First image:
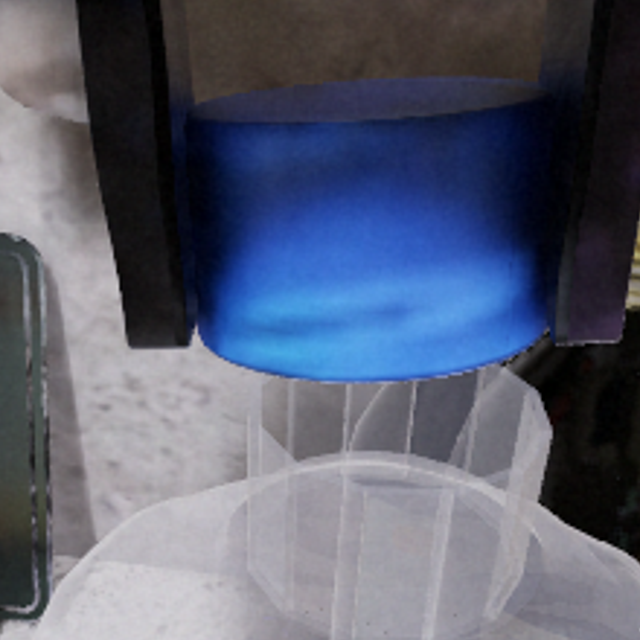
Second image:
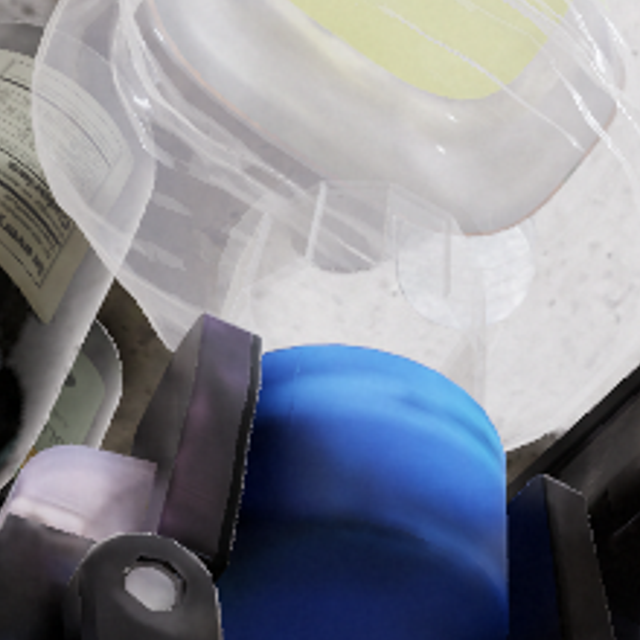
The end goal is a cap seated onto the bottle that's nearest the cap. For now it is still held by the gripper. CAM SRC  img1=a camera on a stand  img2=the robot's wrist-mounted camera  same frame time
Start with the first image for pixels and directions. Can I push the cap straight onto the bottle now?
No. Swing the cap's tail end 5° right and 9° to the near side, pivoting on its leading end. Shift the cap 4 mm right and 7 mm to the near side. Then guide it straight on.
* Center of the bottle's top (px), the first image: [396, 407]
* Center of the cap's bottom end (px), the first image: [369, 325]
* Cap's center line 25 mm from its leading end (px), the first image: [367, 108]
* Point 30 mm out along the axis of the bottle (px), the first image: [423, 159]
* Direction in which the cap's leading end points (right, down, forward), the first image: [0.07, 0.89, 0.45]
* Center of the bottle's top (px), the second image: [349, 378]
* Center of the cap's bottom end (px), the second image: [343, 459]
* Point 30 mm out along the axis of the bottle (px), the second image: [330, 530]
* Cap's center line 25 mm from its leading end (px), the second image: [323, 622]
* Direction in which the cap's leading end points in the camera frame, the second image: [0.05, -0.74, 0.67]
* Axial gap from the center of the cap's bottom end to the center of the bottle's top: 7 mm
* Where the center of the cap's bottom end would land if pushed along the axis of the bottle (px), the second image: [347, 427]
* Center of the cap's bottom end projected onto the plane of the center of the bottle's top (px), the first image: [365, 377]
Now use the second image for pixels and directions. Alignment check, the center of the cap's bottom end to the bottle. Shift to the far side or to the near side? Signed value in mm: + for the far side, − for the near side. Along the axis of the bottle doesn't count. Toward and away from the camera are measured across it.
-8
